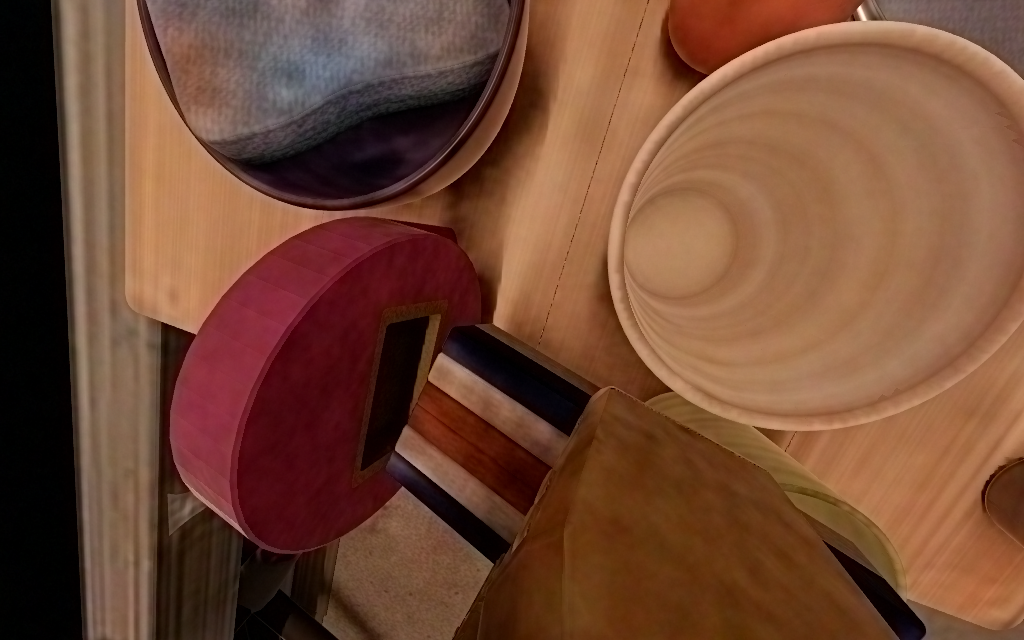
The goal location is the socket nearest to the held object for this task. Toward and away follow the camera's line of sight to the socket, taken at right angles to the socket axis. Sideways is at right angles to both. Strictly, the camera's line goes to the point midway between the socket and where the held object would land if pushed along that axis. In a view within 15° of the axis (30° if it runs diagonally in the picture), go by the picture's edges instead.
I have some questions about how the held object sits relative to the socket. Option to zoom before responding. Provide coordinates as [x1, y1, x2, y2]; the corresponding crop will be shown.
[290, 200, 690, 600]
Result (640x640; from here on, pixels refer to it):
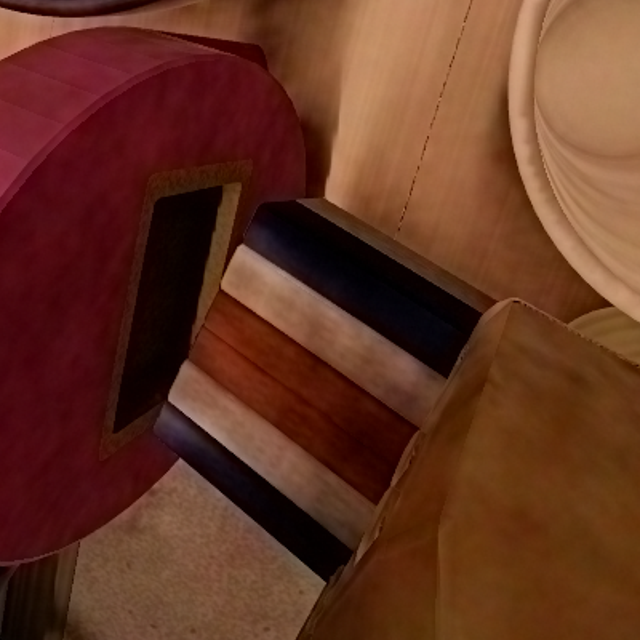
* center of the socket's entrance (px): (180, 301)
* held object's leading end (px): (240, 306)
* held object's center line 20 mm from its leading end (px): (309, 357)
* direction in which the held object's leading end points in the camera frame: [-0.82, -0.48, 0.31]
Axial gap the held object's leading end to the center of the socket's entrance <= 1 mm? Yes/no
no
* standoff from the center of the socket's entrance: 17.8 mm
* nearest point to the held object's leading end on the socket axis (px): (240, 331)
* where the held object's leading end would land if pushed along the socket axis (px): (178, 277)
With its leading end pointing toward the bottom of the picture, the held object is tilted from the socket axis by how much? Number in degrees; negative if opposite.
-9
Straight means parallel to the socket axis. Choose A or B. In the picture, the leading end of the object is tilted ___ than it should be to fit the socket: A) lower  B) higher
B
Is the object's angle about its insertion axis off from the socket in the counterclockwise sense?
No.
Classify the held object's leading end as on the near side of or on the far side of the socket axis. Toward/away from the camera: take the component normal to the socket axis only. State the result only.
near side
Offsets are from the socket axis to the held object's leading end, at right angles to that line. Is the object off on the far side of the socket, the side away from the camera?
No
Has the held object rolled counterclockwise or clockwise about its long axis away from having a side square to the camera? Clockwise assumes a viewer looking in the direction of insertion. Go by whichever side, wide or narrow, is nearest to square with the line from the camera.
counterclockwise
